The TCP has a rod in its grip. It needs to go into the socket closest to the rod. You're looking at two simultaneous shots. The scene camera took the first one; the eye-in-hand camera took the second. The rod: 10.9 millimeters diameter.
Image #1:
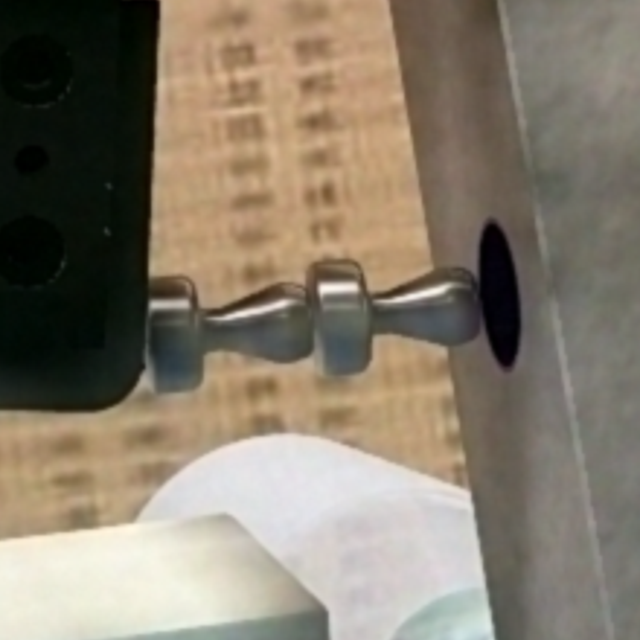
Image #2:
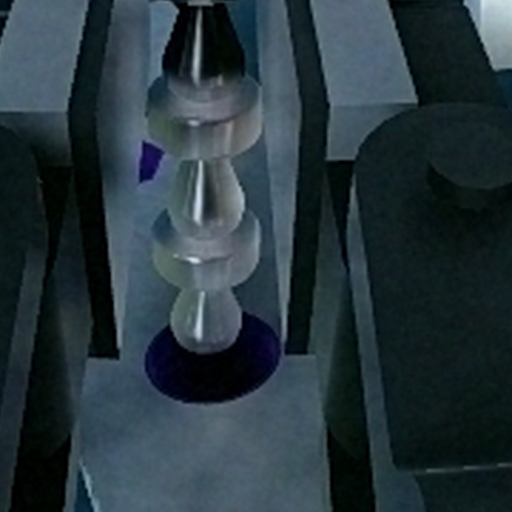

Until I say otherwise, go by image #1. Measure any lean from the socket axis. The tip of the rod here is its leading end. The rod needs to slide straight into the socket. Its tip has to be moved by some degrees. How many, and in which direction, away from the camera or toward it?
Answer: 6 degrees, away from the camera.

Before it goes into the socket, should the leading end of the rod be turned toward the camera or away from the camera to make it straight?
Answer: away

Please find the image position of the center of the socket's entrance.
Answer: (498, 295)

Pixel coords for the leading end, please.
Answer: (477, 303)

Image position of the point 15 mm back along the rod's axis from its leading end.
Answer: (320, 319)

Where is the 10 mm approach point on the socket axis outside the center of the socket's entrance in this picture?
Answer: (397, 306)

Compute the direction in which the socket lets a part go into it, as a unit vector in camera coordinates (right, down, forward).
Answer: [0.95, -0.10, 0.31]

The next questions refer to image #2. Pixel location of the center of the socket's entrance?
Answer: (212, 354)

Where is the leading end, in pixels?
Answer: (206, 337)

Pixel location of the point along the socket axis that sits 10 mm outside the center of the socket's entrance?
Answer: (201, 288)

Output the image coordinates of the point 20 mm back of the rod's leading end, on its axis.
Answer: (205, 189)

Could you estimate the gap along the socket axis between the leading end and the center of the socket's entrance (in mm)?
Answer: 2 mm

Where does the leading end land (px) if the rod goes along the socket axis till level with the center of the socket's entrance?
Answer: (208, 351)

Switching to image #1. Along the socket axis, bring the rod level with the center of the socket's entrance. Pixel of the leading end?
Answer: (500, 301)

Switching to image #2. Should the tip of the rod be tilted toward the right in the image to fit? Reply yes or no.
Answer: yes

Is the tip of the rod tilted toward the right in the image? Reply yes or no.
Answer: no
